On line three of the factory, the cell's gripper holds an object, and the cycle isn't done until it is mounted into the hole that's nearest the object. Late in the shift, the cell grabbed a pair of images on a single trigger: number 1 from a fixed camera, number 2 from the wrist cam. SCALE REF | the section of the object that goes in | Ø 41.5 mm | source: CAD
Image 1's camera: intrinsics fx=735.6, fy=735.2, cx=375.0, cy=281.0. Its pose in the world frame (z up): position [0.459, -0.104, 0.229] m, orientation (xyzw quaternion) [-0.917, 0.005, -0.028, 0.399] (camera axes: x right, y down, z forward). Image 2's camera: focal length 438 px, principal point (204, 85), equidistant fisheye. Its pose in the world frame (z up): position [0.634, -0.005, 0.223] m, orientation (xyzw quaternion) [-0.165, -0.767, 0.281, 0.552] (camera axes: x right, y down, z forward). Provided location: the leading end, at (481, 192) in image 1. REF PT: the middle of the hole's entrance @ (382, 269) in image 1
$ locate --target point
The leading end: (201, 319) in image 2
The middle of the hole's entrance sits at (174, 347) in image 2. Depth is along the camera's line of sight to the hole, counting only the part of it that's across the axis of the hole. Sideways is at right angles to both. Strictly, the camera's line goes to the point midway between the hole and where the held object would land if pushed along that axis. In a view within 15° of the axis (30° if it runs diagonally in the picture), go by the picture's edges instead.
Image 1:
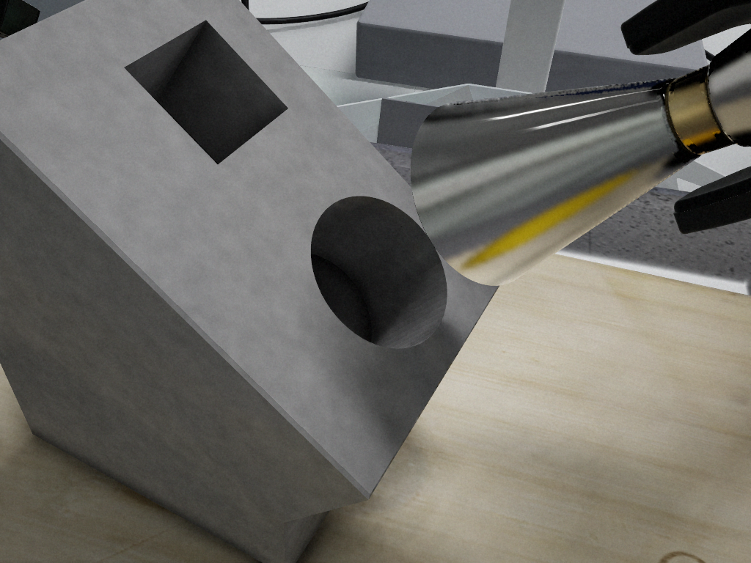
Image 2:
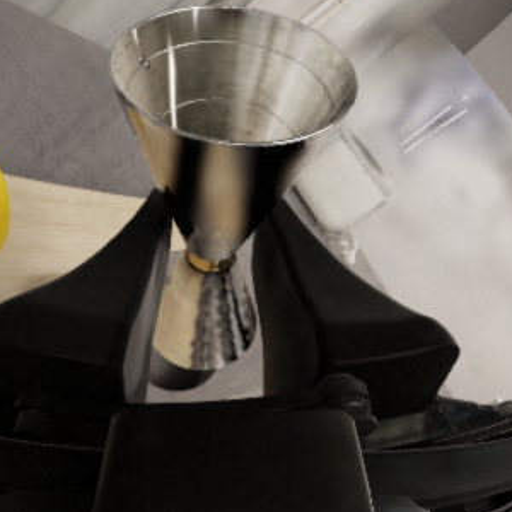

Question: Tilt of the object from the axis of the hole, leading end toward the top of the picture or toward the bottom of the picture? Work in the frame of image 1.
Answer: Up
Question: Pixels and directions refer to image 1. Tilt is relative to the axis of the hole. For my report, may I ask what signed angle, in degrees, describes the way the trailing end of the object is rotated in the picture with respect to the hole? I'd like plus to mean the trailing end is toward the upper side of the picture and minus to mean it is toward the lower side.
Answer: -11.2°
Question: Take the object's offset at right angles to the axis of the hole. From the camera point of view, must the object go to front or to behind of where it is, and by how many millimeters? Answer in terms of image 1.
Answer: To front, 1.1 mm
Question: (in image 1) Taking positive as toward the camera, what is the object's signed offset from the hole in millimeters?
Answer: -1.1 mm
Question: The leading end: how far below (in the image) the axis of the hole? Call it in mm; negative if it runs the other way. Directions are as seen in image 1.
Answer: -1.9
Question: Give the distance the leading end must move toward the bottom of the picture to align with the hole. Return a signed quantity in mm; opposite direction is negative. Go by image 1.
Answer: 1.9
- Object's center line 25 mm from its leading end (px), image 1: (574, 158)
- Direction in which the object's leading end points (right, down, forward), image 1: [-0.62, 0.17, 0.77]
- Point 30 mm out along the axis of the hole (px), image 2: (190, 325)
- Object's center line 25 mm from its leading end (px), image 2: (205, 289)
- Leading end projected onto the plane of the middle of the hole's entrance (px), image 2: (179, 349)
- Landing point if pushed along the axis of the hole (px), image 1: (381, 262)
